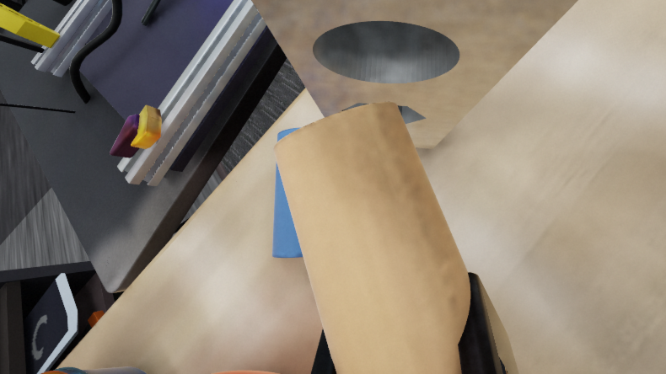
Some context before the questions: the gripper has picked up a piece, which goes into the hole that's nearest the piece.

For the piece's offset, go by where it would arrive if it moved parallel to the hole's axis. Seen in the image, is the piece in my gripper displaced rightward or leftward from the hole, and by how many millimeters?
Leftward, 11.8 mm

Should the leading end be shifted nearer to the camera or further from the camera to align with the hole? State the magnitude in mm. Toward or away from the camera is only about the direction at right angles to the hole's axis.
nearer, 13.8 mm

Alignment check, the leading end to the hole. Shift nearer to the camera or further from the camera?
nearer

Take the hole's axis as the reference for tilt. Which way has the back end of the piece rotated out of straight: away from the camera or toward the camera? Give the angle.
Away from the camera, 3°

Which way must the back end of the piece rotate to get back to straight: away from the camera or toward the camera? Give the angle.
Toward the camera, 3°

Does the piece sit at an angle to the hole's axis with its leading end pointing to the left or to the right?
left

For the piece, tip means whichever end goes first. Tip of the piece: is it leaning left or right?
Left.

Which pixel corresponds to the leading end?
(336, 127)

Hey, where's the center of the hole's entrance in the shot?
(384, 58)

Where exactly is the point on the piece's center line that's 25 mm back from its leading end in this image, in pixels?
(366, 214)

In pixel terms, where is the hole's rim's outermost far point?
(378, 82)

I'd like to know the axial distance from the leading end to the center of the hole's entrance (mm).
17.0 mm

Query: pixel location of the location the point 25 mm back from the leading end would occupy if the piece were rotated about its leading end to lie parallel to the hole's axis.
(326, 220)

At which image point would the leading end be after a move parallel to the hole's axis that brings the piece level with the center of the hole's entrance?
(342, 73)
